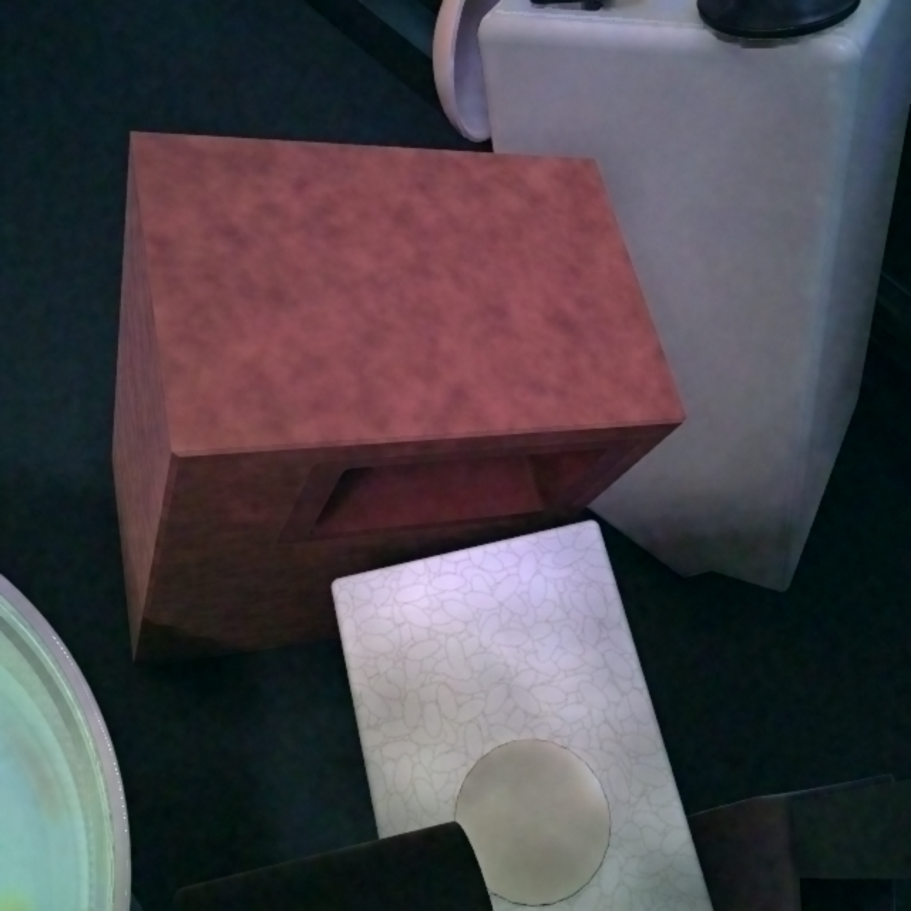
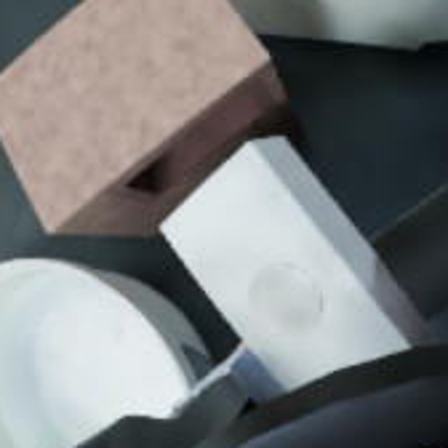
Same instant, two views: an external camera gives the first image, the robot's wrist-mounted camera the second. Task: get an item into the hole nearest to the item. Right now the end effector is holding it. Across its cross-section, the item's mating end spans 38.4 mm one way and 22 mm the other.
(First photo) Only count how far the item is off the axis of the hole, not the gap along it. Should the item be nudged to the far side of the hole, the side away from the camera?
No
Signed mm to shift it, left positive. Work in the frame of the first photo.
-1 mm
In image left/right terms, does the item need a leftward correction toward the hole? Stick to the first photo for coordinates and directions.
No
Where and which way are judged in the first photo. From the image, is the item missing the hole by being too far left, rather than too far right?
Yes
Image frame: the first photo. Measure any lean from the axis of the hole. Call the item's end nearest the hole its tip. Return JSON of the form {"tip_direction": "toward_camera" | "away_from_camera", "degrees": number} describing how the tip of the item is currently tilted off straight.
{"tip_direction": "toward_camera", "degrees": 2}
